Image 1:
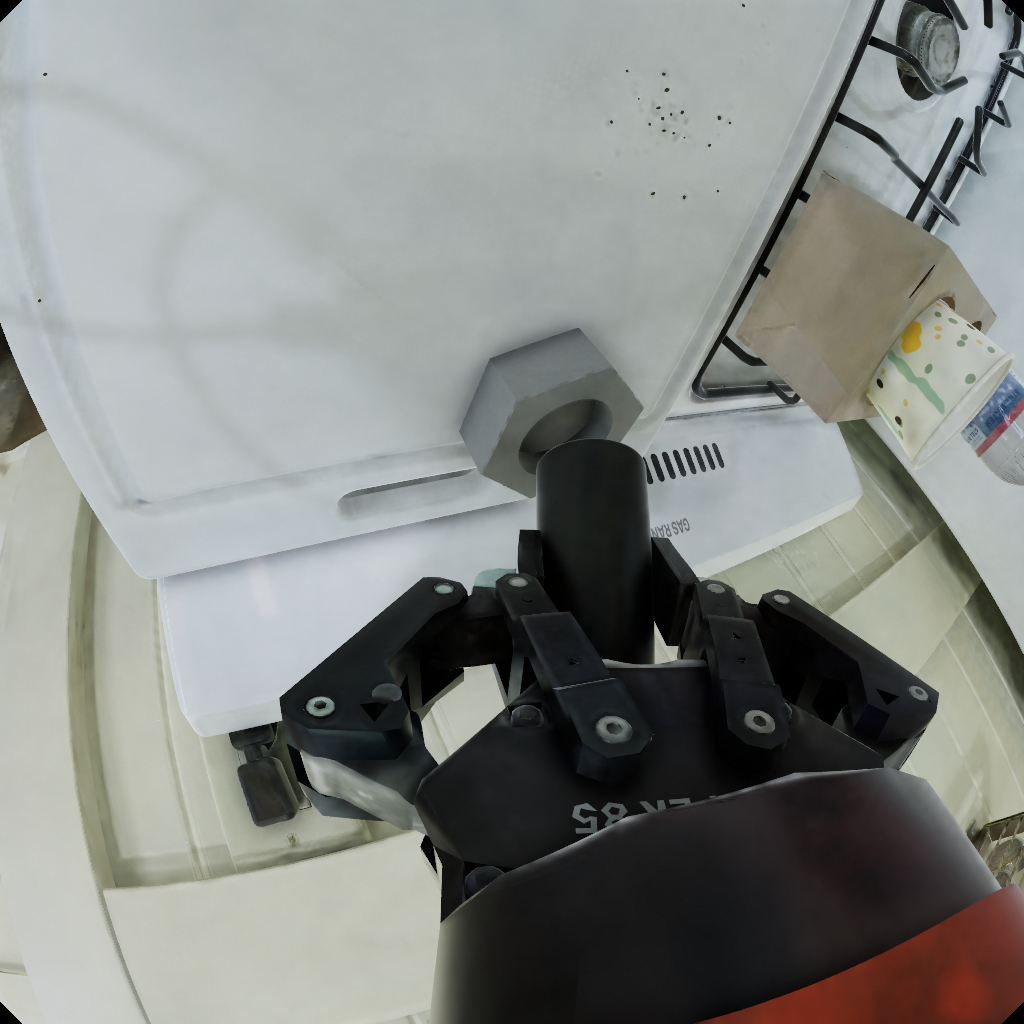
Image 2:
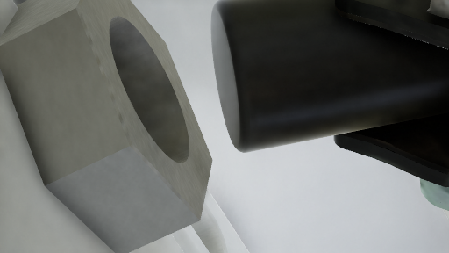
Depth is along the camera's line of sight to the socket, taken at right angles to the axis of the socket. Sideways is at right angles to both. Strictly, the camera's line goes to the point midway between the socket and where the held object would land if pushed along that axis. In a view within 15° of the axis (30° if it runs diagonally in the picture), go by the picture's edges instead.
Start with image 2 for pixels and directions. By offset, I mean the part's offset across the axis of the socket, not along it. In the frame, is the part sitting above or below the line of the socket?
Below
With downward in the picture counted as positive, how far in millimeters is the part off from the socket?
+5.7 mm
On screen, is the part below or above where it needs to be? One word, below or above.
below
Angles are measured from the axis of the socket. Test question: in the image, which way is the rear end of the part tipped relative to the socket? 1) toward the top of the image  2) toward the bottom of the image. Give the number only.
2
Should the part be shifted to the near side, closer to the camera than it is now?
No
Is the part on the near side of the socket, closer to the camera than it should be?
Yes
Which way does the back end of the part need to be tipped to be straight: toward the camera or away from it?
The back end needs to be tipped toward the camera.
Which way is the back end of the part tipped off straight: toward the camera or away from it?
The back end is tipped away from the camera.
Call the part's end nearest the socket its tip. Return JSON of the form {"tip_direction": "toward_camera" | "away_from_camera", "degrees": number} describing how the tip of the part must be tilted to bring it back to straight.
{"tip_direction": "away_from_camera", "degrees": 21.5}
